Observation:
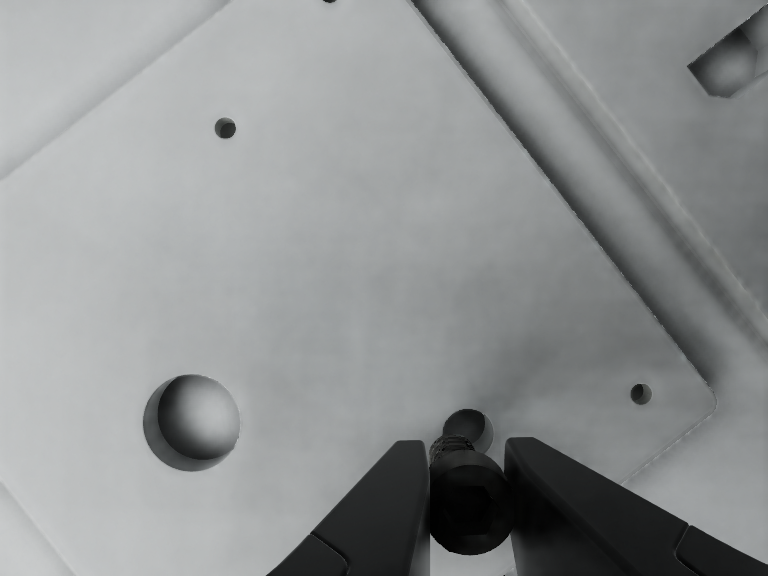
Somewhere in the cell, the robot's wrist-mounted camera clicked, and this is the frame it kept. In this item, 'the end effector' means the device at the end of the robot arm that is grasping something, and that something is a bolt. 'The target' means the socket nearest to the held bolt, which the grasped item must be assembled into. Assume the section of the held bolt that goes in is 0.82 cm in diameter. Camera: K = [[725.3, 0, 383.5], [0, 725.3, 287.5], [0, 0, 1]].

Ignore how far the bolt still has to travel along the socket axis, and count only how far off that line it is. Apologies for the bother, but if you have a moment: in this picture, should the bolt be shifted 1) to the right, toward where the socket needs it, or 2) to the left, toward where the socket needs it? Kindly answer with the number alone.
1

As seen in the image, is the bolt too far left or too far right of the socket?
Too far left

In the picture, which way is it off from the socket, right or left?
left

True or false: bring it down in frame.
False

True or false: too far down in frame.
True

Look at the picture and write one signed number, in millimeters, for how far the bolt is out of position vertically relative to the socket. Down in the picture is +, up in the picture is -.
+3.2 mm
